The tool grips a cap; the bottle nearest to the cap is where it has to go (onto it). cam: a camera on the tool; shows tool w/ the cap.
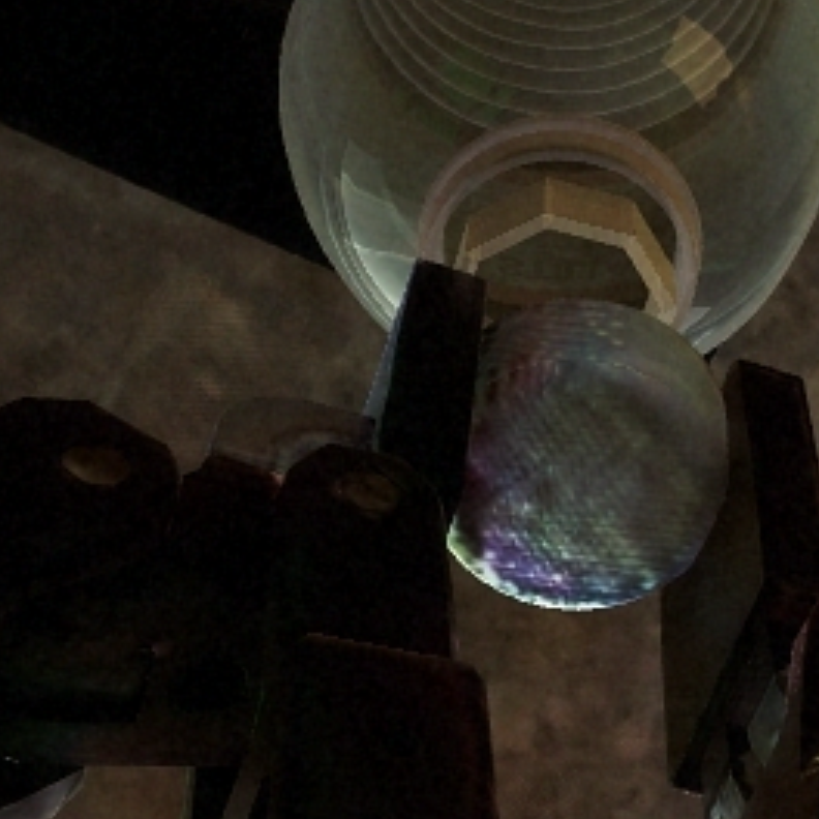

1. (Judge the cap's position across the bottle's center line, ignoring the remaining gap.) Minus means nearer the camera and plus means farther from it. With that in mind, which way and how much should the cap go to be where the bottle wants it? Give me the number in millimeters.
-8.3 mm

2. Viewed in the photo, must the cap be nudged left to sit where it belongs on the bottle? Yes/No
Yes

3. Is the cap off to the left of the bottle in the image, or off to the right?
It's off to the right.

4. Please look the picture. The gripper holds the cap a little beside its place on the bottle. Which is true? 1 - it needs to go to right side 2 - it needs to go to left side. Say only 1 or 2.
2
